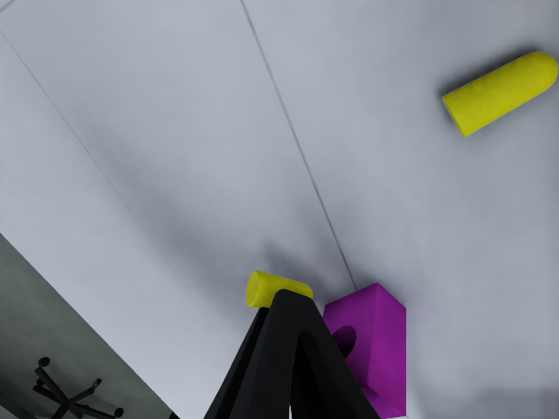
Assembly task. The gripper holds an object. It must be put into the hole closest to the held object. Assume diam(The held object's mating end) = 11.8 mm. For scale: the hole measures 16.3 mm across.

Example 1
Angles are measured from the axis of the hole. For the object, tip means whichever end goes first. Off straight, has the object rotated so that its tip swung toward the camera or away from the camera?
Away from the camera
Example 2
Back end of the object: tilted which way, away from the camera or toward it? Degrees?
Toward the camera, 5.8°
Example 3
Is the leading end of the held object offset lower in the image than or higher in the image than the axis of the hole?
higher
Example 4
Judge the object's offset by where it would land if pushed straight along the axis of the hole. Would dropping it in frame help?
Yes
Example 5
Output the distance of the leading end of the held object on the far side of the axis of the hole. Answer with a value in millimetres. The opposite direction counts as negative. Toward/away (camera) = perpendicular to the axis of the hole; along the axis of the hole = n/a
1.0
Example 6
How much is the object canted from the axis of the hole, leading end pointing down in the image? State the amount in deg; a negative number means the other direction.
-26.0
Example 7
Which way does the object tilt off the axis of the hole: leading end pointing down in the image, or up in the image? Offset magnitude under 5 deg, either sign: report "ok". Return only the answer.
up
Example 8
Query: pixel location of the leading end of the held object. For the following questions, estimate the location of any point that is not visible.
(311, 298)
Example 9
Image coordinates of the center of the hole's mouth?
(340, 343)
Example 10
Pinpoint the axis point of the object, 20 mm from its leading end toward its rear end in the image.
(263, 290)
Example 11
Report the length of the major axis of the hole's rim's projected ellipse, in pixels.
42 px
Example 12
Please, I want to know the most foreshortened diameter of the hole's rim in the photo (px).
25 px
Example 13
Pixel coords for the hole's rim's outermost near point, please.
(350, 352)
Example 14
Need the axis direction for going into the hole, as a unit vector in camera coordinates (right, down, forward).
[0.73, 0.65, 0.22]
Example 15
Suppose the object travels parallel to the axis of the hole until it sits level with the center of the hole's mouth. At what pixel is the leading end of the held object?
(348, 330)
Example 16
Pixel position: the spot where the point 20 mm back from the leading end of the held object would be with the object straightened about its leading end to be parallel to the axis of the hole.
(273, 266)
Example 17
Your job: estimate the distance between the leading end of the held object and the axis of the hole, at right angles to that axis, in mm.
6.2 mm
